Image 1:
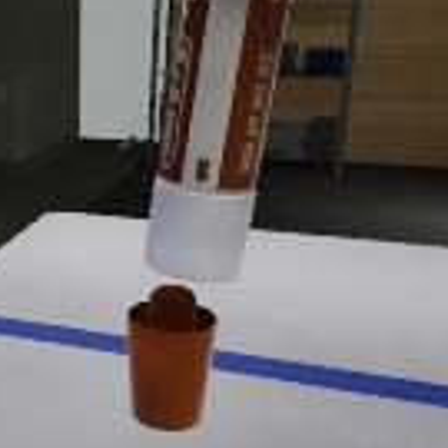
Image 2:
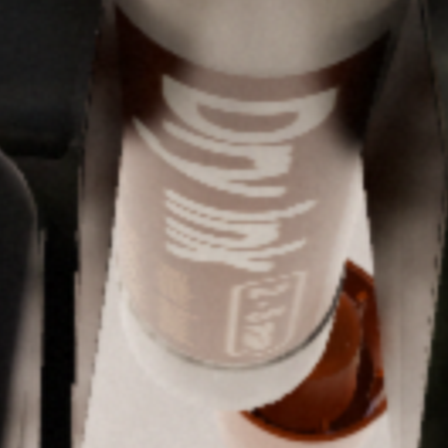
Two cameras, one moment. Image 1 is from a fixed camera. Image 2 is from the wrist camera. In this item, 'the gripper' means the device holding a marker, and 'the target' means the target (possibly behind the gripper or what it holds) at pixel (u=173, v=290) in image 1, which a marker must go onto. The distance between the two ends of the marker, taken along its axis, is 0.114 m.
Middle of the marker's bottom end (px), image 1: [191, 266]
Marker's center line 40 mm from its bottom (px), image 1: [227, 49]
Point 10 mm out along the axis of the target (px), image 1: [176, 243]
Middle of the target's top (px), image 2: [311, 322]
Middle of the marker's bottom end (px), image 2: [225, 304]
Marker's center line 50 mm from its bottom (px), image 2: [242, 114]
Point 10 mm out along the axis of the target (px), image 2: [319, 284]
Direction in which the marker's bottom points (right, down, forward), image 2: [0.07, 0.46, 0.88]
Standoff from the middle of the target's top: 7.8 mm
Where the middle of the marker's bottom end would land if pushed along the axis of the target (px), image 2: [222, 333]
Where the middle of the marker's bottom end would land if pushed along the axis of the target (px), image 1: [188, 304]

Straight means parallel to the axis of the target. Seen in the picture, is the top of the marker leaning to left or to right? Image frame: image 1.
right

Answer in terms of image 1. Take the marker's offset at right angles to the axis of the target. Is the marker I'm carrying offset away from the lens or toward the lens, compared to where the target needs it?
It's offset toward the lens.

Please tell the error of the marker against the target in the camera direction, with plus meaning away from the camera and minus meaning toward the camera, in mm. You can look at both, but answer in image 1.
-7.3 mm

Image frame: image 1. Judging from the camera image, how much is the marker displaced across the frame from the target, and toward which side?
3.1 mm toward the right

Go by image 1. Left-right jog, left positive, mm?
3.1 mm

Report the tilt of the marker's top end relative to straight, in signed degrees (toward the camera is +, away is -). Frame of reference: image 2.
+5°

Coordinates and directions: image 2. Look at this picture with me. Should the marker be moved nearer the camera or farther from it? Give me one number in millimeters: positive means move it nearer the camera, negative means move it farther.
-2.6 mm
